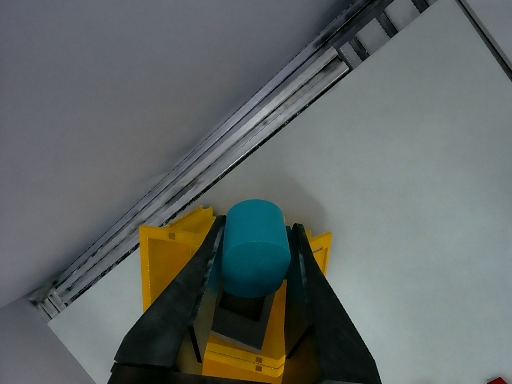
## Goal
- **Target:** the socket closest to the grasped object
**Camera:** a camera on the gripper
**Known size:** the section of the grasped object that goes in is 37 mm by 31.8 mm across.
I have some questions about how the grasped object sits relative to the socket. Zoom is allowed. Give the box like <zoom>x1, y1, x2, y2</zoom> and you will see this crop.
<zoom>130, 184, 330, 384</zoom>
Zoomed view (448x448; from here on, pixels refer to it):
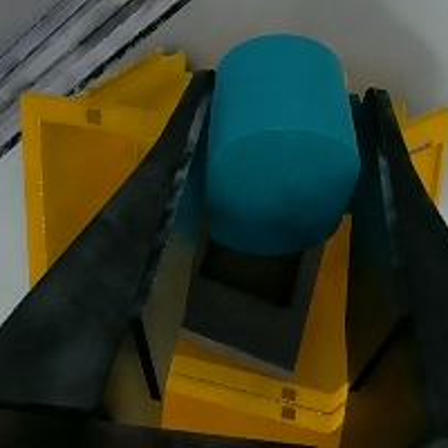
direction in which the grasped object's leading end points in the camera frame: [-0.10, 0.76, 0.64]
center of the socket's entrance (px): [254, 246]

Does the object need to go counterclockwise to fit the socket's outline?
No

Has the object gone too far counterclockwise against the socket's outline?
Yes
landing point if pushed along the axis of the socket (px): [257, 272]
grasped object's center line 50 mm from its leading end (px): [283, 111]

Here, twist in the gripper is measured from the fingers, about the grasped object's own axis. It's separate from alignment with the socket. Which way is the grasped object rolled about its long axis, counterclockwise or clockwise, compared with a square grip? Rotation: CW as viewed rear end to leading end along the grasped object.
counterclockwise
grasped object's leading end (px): [267, 206]
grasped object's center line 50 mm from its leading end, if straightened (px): [279, 123]
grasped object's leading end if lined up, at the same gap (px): [263, 177]

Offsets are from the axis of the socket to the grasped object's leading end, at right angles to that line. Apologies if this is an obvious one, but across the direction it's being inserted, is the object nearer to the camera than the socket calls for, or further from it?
nearer

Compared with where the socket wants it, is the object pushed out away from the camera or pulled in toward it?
Pulled in

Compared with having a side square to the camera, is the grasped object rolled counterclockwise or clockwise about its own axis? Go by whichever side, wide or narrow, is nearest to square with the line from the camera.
counterclockwise

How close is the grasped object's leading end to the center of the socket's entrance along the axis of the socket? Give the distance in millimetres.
Unclear from this far: about 54 to 78 mm. A closer look would help.

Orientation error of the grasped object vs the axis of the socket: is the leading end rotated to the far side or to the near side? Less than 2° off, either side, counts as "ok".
near side
